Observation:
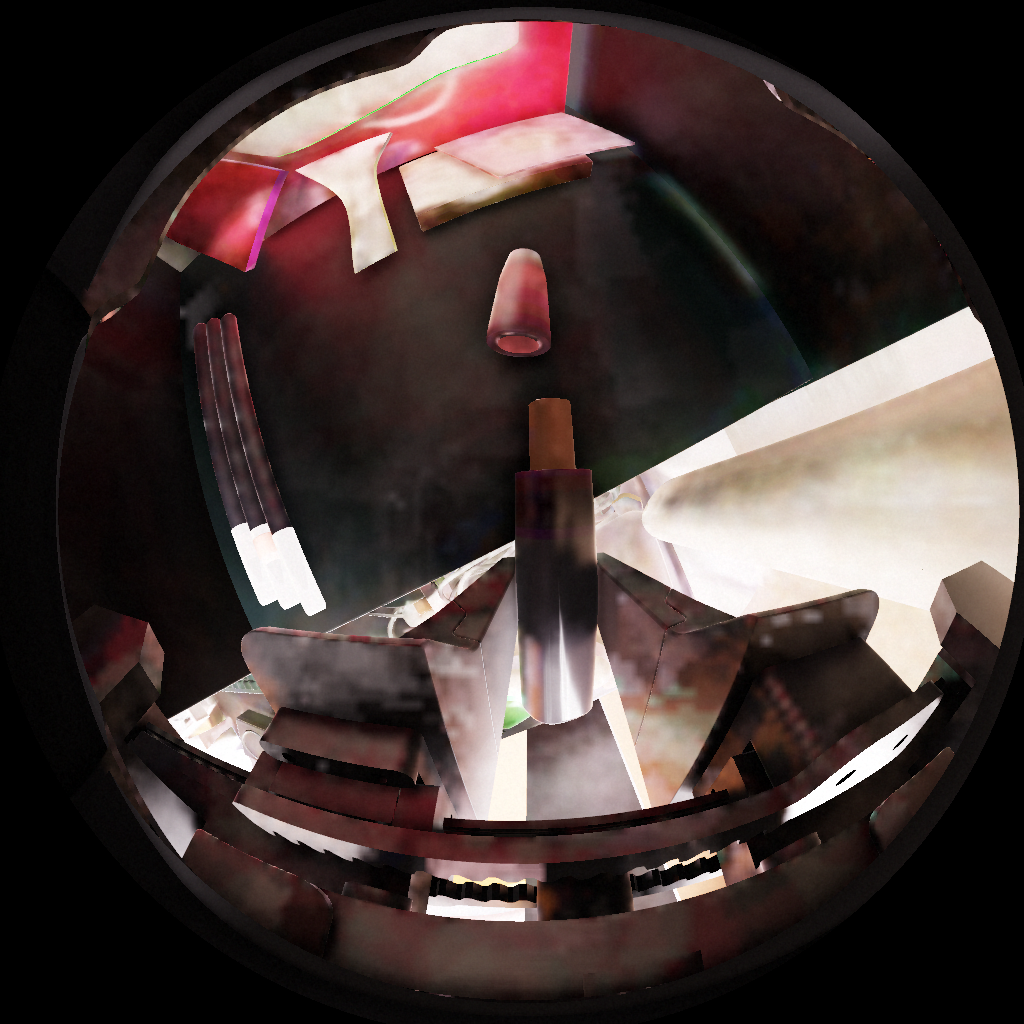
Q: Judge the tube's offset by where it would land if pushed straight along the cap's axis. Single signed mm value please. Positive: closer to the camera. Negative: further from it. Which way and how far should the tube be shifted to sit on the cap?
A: -1.3

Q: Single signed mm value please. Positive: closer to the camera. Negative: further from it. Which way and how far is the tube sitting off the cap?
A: 1.3

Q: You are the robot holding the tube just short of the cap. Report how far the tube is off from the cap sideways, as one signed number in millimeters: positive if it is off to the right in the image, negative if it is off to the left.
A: +9.9 mm

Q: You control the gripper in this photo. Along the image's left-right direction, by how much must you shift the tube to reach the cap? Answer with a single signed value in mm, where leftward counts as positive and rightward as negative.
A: +9.9 mm

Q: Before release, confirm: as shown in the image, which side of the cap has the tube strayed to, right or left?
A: Right

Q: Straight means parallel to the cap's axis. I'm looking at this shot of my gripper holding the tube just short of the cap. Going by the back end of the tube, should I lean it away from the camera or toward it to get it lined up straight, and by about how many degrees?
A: Toward the camera, 5.0°

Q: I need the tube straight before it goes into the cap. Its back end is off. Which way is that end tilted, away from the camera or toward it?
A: Away from the camera.

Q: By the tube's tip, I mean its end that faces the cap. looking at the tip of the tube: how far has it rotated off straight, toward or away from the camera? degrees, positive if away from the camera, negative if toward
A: -5.0°

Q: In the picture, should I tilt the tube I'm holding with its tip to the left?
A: No

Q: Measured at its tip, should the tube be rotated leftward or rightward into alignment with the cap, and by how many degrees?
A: Rightward, 6.7°
